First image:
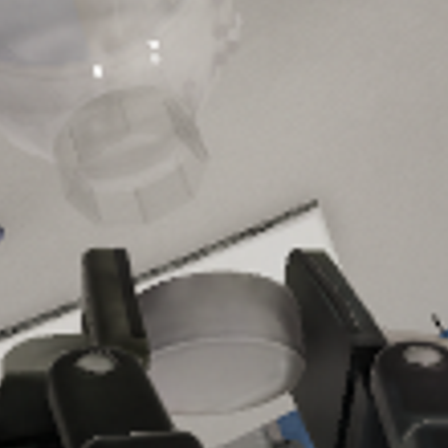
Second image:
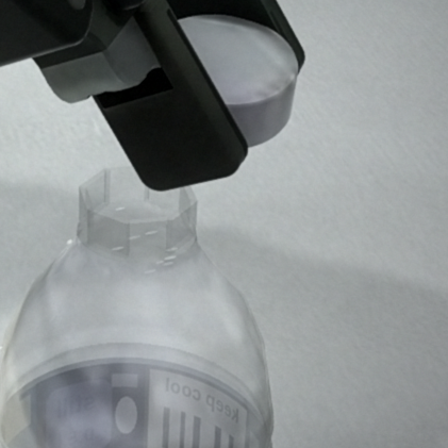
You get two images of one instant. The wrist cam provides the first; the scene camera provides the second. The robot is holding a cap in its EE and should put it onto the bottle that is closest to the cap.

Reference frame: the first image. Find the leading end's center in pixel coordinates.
(207, 314)
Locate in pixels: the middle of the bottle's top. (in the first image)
(138, 180)
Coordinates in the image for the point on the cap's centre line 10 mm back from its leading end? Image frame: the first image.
(212, 370)
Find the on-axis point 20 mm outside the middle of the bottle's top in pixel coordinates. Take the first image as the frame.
(168, 276)
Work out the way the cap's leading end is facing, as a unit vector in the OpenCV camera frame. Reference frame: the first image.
[0.00, -0.77, 0.64]
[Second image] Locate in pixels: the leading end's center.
(216, 104)
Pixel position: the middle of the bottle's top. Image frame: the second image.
(137, 193)
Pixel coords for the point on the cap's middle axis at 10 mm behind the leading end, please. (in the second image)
(221, 64)
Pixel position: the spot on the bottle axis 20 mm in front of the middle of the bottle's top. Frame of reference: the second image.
(139, 105)
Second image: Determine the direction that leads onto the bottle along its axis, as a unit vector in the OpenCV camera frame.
[0.01, 0.89, 0.46]
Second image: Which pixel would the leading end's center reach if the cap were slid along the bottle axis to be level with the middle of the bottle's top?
(211, 189)
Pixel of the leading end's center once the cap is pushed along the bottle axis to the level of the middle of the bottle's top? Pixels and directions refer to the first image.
(177, 225)
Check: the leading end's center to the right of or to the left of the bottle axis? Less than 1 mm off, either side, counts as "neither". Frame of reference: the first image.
right
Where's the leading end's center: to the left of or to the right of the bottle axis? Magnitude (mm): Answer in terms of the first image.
right, 4 mm
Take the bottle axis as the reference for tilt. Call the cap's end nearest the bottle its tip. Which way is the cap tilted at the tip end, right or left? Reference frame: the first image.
Right
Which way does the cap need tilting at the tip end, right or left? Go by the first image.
Left
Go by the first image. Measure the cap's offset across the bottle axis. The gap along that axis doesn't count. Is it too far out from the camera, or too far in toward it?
Too far out from the camera, 15 mm.
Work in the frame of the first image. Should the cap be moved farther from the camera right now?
No
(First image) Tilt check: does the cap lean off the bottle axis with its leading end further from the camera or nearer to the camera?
nearer
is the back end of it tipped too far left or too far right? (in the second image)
right
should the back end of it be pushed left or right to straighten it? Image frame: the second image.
left
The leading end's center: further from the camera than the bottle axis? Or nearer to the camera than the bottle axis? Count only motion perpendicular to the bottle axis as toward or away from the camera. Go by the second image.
further
